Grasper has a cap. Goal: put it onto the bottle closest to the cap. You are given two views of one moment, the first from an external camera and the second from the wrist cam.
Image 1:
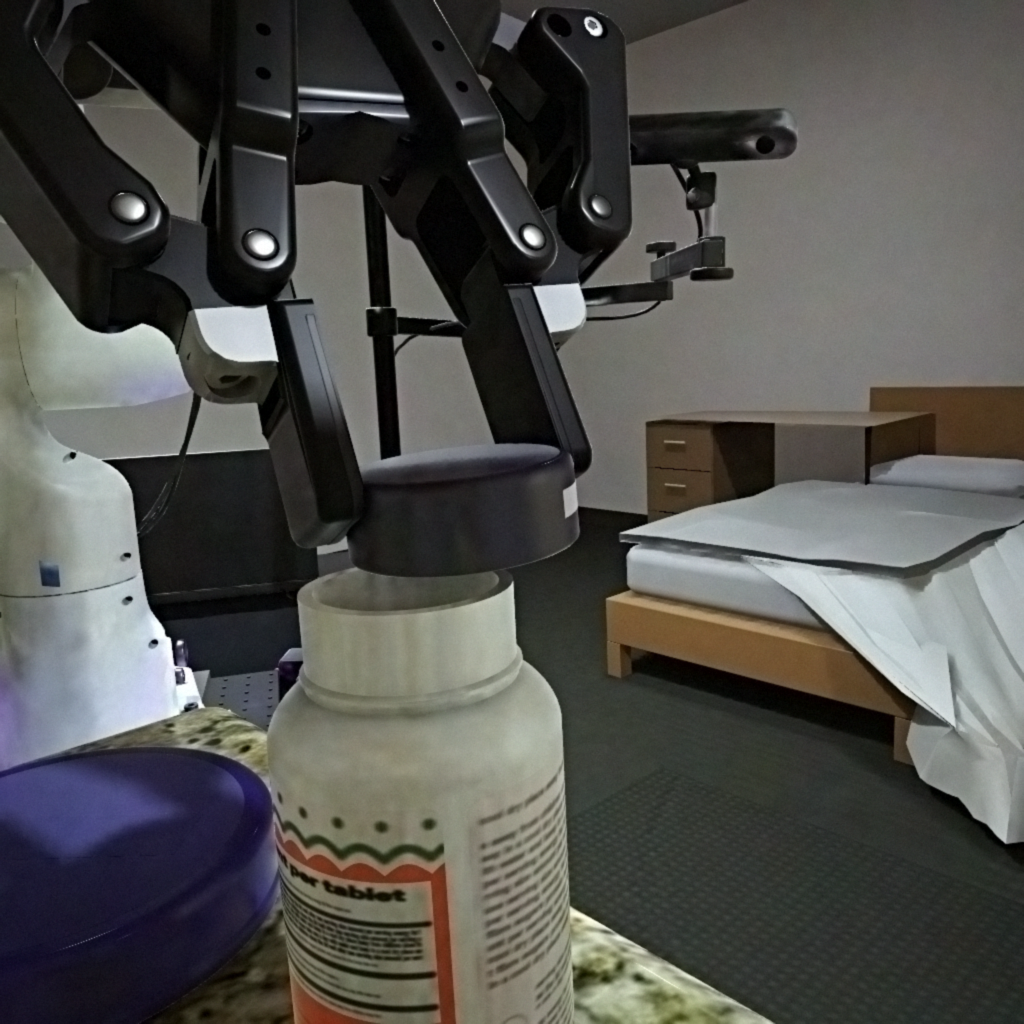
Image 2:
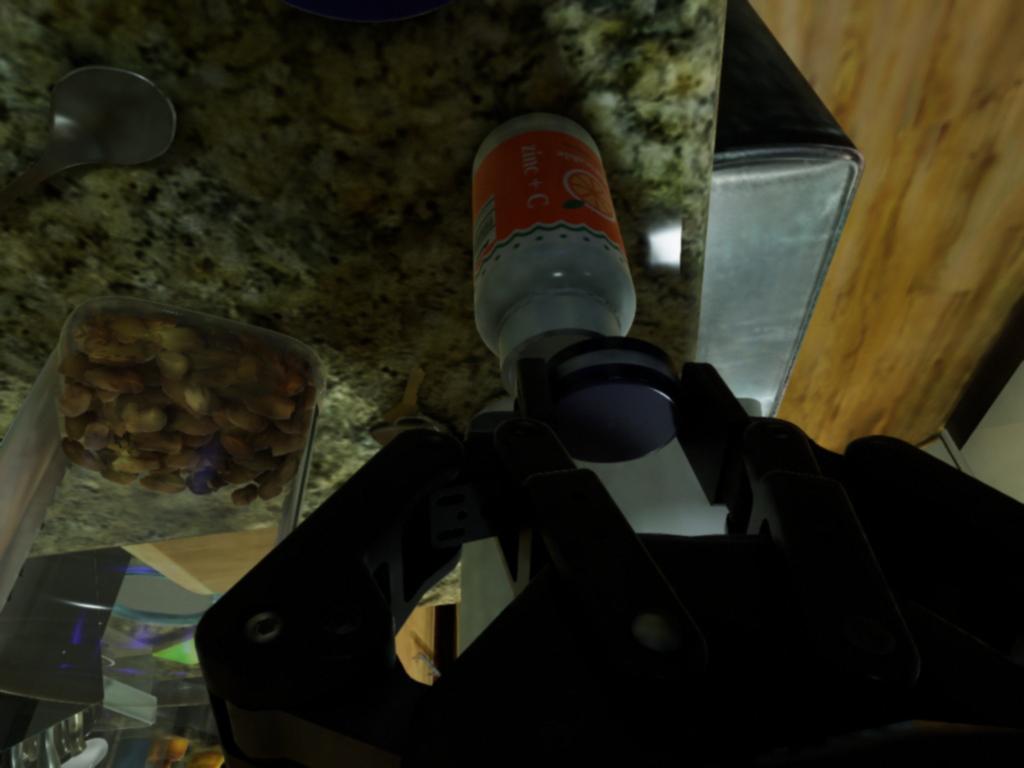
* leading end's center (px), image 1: (465, 544)
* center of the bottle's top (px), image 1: (406, 584)
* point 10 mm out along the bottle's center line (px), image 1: (402, 525)
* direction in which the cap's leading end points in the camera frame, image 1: [0.10, 0.97, 0.21]
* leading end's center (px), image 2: (606, 383)
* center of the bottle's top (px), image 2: (563, 372)
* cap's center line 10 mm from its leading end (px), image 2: (609, 412)
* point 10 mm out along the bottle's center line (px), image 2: (566, 399)
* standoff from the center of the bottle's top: 4.9 mm
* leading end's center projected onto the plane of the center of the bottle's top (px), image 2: (603, 370)
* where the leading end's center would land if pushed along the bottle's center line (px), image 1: (467, 572)
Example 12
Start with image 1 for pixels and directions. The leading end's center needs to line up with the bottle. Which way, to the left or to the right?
left
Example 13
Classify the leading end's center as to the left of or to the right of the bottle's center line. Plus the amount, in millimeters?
right, 10.4 mm
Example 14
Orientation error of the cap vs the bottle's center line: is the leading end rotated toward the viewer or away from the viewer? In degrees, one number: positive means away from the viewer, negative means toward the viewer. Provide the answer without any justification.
2
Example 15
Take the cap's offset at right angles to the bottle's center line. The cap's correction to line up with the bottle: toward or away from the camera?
Toward
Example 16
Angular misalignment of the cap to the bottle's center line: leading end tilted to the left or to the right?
right
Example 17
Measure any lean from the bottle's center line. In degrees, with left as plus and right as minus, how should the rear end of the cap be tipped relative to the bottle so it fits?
-3°
